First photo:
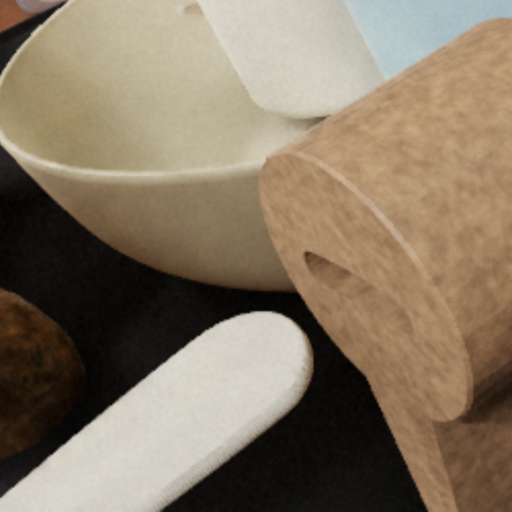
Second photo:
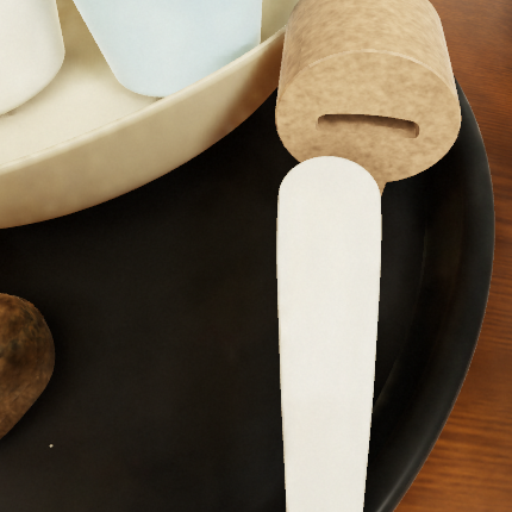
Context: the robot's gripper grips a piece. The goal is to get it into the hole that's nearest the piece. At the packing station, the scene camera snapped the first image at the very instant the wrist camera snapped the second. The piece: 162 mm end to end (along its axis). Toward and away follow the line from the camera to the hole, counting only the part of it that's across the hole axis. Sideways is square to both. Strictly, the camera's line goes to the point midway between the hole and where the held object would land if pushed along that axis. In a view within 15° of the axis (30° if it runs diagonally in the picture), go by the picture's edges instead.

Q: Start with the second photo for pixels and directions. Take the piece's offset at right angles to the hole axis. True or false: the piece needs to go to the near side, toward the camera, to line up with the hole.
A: True
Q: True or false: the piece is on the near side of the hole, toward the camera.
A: False
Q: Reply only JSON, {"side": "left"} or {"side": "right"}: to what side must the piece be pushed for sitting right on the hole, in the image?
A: {"side": "right"}
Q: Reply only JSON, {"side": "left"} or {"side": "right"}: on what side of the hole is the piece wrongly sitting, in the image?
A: {"side": "left"}
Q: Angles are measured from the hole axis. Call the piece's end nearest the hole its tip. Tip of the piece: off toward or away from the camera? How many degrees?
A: Toward, 6°
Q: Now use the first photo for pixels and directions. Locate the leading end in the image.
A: [295, 323]
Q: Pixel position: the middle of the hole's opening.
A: [353, 288]
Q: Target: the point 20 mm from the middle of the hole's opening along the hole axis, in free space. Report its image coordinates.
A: [233, 371]
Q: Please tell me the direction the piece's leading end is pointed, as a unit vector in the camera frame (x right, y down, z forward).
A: [0.78, -0.58, 0.24]
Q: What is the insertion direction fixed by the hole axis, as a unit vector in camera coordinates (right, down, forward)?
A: [0.83, -0.50, 0.27]
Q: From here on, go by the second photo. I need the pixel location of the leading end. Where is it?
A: [330, 158]
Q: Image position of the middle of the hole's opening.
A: [368, 124]
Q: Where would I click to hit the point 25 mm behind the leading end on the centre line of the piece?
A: [329, 251]
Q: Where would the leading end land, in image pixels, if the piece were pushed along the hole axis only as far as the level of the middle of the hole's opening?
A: [330, 139]
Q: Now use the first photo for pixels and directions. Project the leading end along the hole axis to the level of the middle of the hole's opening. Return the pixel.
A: [331, 298]
